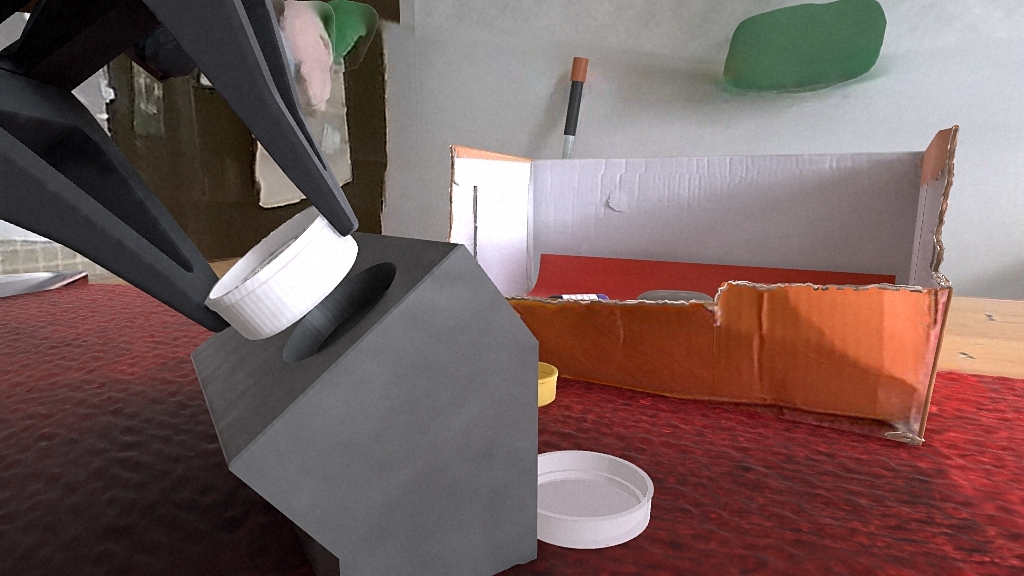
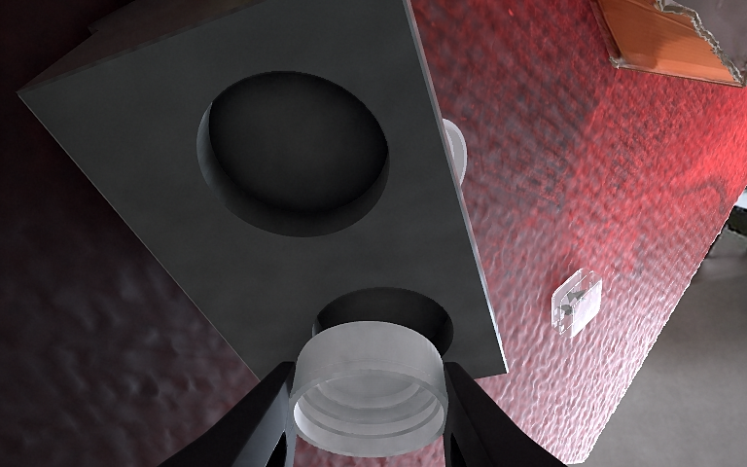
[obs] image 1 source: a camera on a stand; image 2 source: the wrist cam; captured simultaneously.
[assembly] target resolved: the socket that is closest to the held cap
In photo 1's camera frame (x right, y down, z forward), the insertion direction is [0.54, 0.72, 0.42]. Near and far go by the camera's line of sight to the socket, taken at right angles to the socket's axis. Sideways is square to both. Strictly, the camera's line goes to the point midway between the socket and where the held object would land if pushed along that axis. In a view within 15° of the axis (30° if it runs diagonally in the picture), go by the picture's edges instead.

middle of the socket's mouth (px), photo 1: (339,309)
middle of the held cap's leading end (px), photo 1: (306,292)
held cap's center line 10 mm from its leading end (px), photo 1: (276,262)
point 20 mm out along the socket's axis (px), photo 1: (282,248)
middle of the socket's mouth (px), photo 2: (382,336)
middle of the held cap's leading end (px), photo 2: (369,363)
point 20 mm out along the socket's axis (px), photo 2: (384,410)
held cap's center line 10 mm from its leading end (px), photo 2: (369,402)
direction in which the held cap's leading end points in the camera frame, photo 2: [0.01, -0.64, 0.77]
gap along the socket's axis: 8.2 mm
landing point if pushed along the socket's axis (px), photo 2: (370,335)
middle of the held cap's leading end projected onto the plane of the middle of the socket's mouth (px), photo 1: (329,317)
